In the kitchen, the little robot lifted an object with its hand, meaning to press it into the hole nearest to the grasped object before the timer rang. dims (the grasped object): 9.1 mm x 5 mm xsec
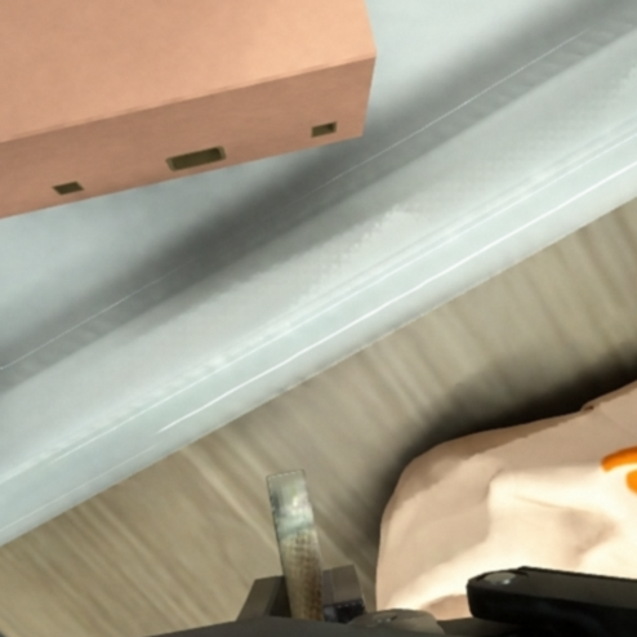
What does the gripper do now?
Tilt the object's back end 3° right and 8° away from the camera, pivoting on its leading end. Shift the object 0.4 cm left and 0.2 cm towards the camera. Then guide it straight in.

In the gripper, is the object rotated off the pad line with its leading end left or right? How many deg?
0°

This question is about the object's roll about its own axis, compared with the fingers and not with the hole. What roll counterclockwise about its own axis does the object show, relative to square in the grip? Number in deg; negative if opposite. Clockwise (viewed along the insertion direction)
-1
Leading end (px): [285, 472]
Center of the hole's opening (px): [196, 158]
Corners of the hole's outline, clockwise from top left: [169, 158], [218, 147], [222, 159], [175, 169]
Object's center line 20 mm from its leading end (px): [301, 559]
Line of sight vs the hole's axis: 68°
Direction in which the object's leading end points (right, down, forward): [-0.19, -0.97, 0.17]
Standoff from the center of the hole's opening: 7.6 cm
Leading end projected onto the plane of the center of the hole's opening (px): [212, 158]
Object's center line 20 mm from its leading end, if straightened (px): [304, 556]
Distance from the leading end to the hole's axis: 0.4 cm
